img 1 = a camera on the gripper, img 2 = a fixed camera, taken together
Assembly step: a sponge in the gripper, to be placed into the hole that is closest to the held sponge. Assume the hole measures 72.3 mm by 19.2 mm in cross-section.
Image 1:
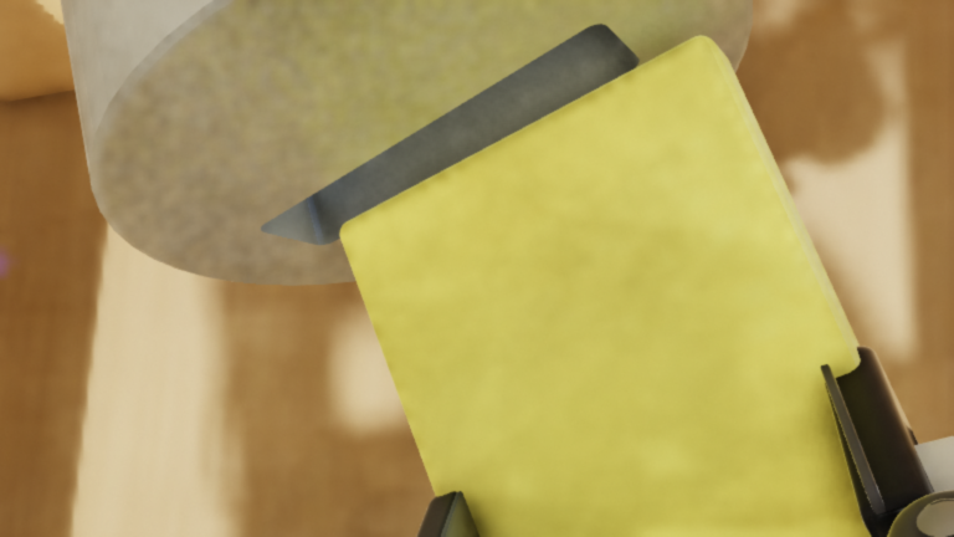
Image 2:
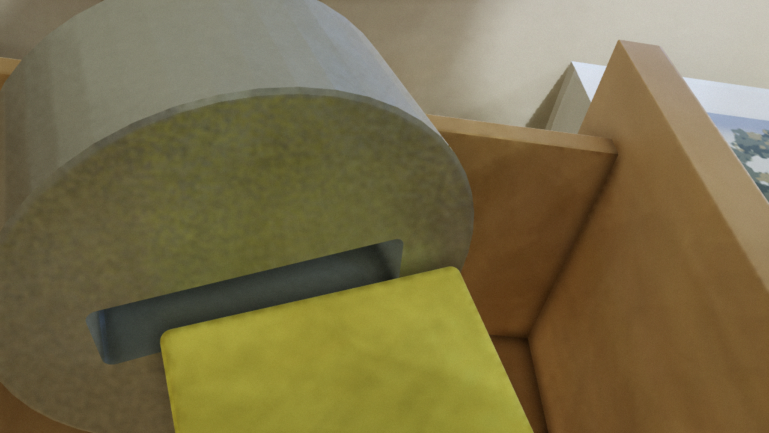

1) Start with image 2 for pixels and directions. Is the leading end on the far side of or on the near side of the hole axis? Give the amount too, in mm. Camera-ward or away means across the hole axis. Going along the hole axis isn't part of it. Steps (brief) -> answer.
Image 2: leading end at (316, 309), hole at (258, 299)
Image 1: leading end at (519, 141), hole at (440, 150)
Let g be the gap along the axis, d the offset away from image 2's camera, and s the offset to the right in image 2
s ≈ 11.5 mm
In image 2 it looks 7.0 mm out along the axis: 0.78 g + 0.63 d - 0.03 s = 7.0
In image 1 it looks 13.4 mm across the axis (right is positive): 0.6 d + 0.8 s = 13.4
Solving: g = 3.8 mm, d = 7.0 mm
Answer: 7.0 mm to the far side
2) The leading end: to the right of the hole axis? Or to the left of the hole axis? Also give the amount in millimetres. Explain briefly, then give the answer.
Leading end at (316, 309), hole at (258, 299)
Gap along the axis ≈ 3.8 mm
Pushed straight in, it lands at (311, 298)
Its miss has a component of 49.2 px right
Scale that way ≈ 4.27 px/mm
Offset = 49.2 / 4.27 = 11.5 mm
Answer: 11.5 mm right
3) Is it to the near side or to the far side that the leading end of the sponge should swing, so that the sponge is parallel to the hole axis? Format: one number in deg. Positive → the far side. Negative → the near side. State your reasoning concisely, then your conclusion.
If it were straight, the sponge would be seen about 54° from end-on
It's seen about 65° from end-on
Its rear end leans 65 - 54 = 11° to the far side, so its leading end points to the near side
Answer: +11
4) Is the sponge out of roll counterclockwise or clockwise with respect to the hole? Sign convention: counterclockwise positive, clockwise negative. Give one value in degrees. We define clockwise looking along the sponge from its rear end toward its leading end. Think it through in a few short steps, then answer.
Across its leading end, its midline runs from (162, 345) to (448, 278)
Matched to the hole, that would run from (163, 347) to (449, 276)
So it's rolled about 2° clockwise
Answer: -2
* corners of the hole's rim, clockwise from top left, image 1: (255, 229), (599, 18), (644, 63), (324, 247)
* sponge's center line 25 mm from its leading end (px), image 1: (576, 275)
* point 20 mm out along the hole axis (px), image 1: (473, 252)
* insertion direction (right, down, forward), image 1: [-0.29, -0.90, 0.33]
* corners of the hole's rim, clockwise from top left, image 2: (83, 314), (404, 235), (397, 287), (104, 367)
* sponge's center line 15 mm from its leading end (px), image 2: (334, 367)
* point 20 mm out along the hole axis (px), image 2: (282, 368)
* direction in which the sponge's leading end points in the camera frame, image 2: [-0.33, -0.80, 0.50]
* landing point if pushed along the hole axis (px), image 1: (513, 122)
